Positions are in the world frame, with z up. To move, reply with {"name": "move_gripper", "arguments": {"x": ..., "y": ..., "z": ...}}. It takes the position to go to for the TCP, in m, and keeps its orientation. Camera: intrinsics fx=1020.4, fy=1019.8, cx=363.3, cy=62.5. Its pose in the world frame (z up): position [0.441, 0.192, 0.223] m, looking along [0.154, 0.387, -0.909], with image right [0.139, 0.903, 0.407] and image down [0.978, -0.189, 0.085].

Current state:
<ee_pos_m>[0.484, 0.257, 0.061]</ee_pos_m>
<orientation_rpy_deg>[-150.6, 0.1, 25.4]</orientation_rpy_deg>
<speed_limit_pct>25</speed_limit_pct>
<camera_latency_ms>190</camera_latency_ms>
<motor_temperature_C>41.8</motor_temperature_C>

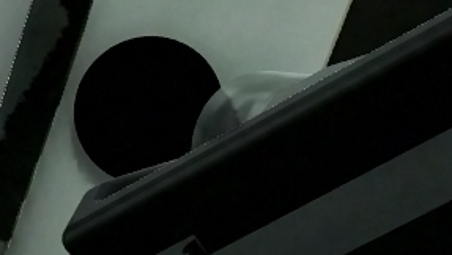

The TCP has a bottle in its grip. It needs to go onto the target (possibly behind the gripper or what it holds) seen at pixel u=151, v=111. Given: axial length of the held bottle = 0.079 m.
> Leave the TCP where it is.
{"name": "move_gripper", "arguments": {"x": 0.484, "y": 0.257, "z": 0.061}}
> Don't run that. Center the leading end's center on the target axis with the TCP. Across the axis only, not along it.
{"name": "move_gripper", "arguments": {"x": 0.475, "y": 0.239, "z": 0.061}}
